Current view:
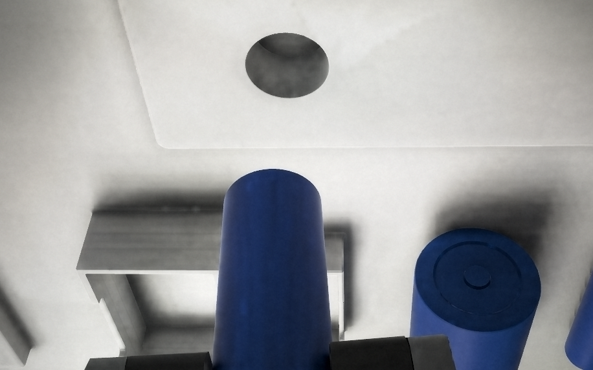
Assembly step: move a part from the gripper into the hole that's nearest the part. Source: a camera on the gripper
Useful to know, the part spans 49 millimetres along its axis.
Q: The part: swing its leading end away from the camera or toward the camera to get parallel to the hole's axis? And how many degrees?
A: toward, 8°
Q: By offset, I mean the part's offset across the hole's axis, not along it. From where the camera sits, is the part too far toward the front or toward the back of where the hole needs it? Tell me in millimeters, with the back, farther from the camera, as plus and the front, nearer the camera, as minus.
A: -2.0 mm
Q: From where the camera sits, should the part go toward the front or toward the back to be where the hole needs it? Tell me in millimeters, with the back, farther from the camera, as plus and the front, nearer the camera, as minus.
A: +2.0 mm
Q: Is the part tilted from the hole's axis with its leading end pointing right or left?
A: left
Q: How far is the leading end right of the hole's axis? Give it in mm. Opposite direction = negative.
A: -0.6
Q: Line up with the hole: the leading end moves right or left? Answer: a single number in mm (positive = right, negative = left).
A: +0.6
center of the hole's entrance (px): [287, 67]
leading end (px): [272, 203]
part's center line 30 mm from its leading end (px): [273, 357]
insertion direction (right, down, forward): [0.04, -0.73, 0.68]
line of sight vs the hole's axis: 40°
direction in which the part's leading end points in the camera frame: [-0.03, -0.64, 0.77]
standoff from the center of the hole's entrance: 37.7 mm
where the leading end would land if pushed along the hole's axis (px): [284, 59]
